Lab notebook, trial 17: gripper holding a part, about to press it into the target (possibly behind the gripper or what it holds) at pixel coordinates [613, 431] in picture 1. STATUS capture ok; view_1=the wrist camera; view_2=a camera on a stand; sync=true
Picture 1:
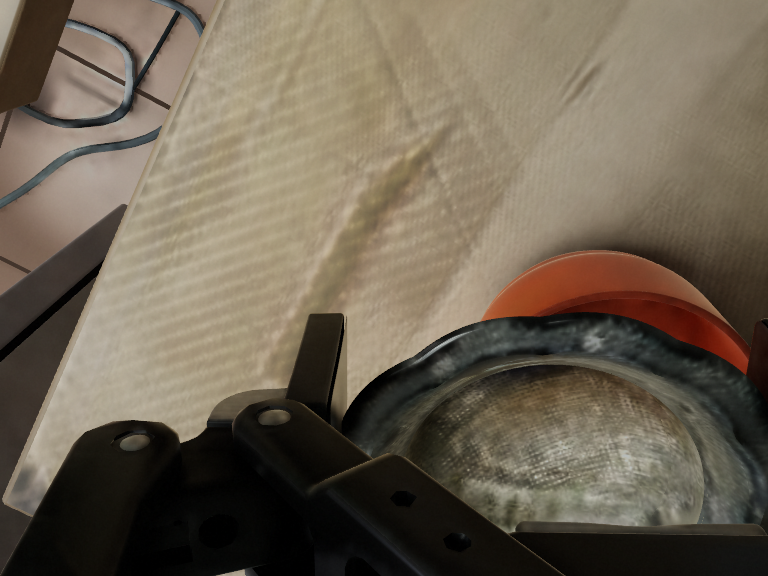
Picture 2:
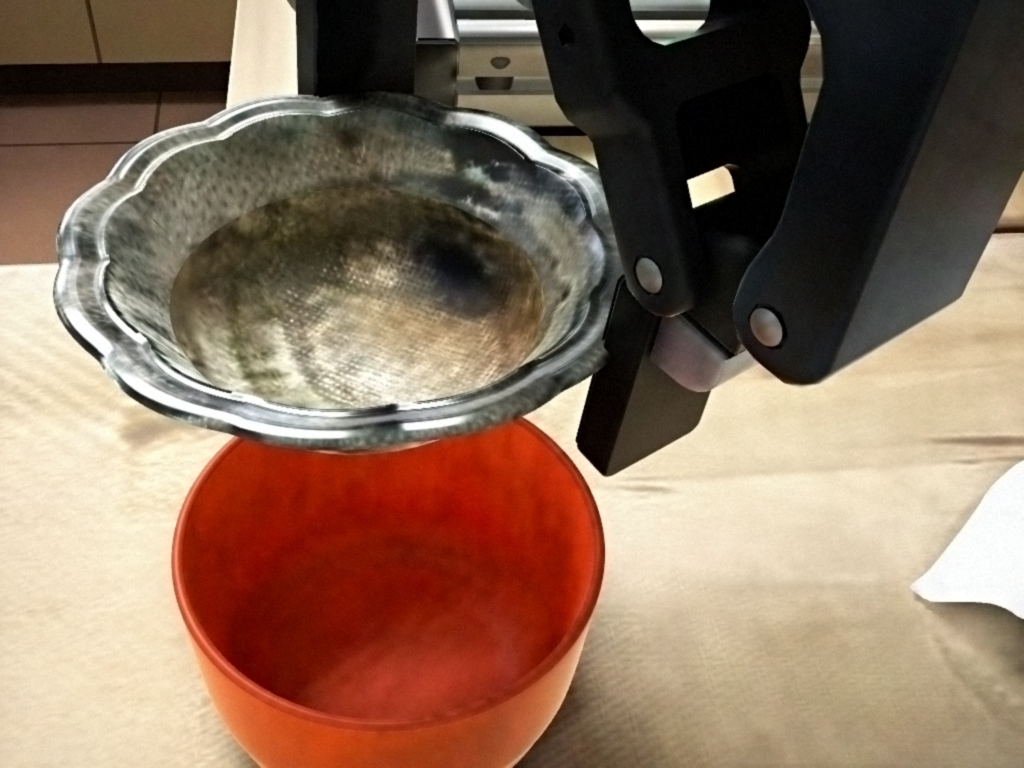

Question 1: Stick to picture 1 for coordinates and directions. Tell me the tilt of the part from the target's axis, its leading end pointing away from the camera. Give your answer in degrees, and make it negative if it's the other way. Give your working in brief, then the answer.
If it were straight, the part would be seen about 35° from end-on
It's seen about 34° from end-on
Its tail end leans 35 - 34 = 1° towards the camera, so its leading end points away from the camera
Answer: +1
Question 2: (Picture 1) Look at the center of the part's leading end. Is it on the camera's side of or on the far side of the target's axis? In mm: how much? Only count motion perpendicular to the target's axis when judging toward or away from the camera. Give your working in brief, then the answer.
Picture 1: leading end at (541, 452), target at (613, 431)
Picture 2: leading end at (360, 369), target at (392, 531)
Let g be the gap along the axis, d the offset away from picture 1's camera, and s the offset to the right in picture 1
s ≈ -17.2 mm
In picture 1 it looks 0.1 mm out along the axis: 0.56 g + 0.83 d + 0.06 s = 0.1
In picture 2 it looks 28.1 mm out along the axis: 0.61 g - 0.61 d - 0.51 s = 28.1
Solving: g = 19.7 mm, d = -12.0 mm
Answer: 12.0 mm to the camera's side
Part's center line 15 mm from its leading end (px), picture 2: (358, 302)
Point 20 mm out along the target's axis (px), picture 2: (392, 455)
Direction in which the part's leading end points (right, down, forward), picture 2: [-0.07, 0.72, 0.69]
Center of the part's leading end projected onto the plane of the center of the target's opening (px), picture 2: (363, 444)
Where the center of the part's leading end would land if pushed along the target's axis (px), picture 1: (532, 406)
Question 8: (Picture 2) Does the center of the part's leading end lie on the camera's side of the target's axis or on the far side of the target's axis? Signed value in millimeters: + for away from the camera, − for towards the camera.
+20.4
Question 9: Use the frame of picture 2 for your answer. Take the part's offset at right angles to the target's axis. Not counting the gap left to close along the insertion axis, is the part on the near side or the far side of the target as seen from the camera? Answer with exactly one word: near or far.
far
